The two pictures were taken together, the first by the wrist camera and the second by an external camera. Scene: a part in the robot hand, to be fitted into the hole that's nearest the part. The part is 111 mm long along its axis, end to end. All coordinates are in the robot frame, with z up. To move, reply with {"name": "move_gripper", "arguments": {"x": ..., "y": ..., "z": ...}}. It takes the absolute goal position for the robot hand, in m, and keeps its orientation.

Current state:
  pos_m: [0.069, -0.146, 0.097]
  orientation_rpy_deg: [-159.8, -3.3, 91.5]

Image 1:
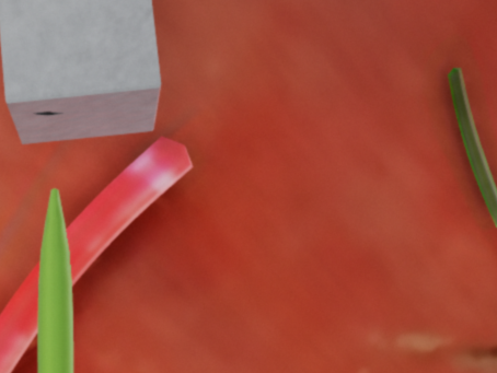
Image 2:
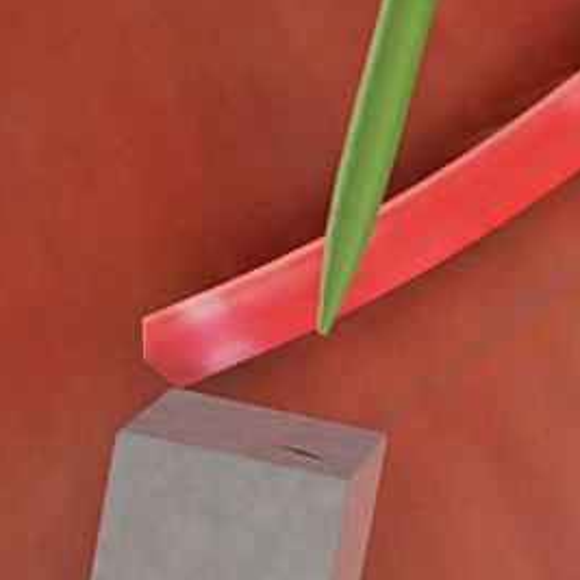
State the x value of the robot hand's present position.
0.069 m
